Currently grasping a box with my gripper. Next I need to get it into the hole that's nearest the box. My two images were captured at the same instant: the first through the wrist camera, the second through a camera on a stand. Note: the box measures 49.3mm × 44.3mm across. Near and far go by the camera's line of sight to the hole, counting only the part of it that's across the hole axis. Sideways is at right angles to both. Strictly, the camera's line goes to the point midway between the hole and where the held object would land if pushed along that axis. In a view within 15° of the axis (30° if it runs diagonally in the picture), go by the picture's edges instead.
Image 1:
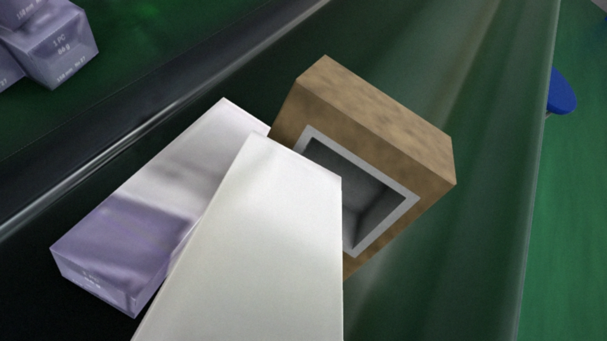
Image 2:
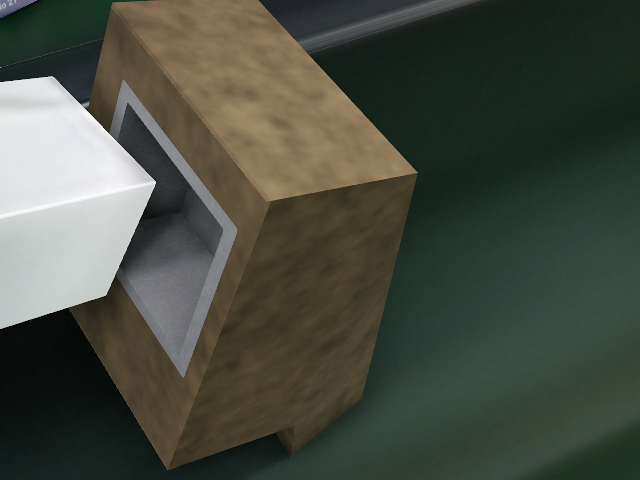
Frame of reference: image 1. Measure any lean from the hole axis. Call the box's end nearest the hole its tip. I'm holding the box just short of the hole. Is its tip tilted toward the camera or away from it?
Away from the camera.
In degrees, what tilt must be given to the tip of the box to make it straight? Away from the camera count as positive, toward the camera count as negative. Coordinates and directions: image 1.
-6.5°
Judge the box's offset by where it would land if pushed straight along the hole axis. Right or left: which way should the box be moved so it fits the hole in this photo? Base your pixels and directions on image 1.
right
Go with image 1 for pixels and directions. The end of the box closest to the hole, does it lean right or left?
It leans left.
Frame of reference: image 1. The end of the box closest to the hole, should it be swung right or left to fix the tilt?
It should be swung right.
